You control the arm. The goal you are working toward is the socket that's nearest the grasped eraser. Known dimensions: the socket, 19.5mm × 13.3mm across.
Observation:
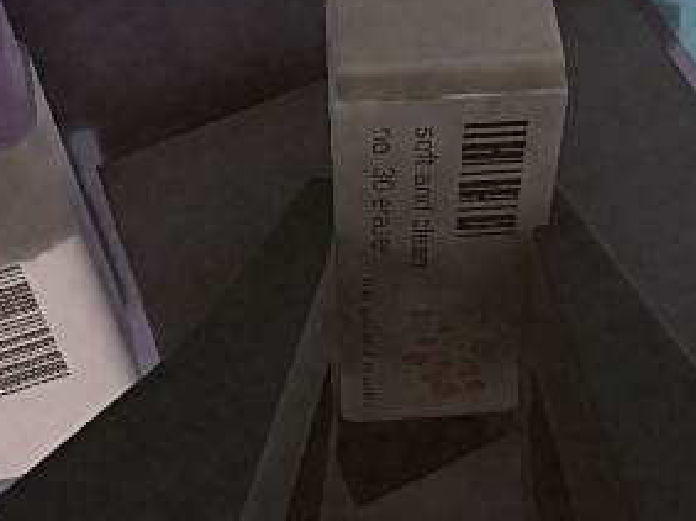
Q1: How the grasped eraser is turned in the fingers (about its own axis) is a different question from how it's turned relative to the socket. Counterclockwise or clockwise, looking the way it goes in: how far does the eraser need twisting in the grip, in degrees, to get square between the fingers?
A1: clockwise, 6 degrees
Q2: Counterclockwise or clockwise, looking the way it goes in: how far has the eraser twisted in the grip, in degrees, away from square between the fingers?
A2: counterclockwise, 6 degrees
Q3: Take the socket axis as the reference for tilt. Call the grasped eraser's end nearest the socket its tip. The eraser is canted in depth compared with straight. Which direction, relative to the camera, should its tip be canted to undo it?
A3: Away from the camera
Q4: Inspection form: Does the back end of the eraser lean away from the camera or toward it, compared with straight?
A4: The back end leans 5° away from the camera.
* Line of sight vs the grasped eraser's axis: 26 degrees
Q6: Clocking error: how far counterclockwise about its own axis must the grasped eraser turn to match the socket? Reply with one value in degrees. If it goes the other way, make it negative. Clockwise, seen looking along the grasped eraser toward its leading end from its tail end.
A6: 20
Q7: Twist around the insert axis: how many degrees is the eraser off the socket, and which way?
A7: 20°, clockwise
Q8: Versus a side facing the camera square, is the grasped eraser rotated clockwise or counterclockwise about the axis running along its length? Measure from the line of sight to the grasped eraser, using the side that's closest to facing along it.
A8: Counterclockwise
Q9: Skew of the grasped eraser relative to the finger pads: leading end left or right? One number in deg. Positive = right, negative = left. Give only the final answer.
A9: 0
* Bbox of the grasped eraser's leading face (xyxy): [340, 317, 515, 426]
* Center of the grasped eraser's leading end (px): (426, 370)
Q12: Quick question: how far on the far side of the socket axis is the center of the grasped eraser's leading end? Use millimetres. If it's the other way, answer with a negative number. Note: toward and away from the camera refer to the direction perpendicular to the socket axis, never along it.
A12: 2
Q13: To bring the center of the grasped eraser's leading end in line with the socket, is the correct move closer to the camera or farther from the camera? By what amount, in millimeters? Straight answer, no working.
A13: 2 mm closer
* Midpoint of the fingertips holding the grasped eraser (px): (432, 237)
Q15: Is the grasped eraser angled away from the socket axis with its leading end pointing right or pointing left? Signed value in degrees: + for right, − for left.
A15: 0
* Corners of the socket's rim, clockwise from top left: (300, 372), (483, 288), (549, 414), (356, 510)
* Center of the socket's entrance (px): (423, 393)
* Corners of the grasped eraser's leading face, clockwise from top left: (340, 328), (501, 317), (515, 413), (345, 426)
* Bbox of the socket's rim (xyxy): [300, 288, 549, 510]
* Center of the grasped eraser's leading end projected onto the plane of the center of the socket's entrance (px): (425, 376)
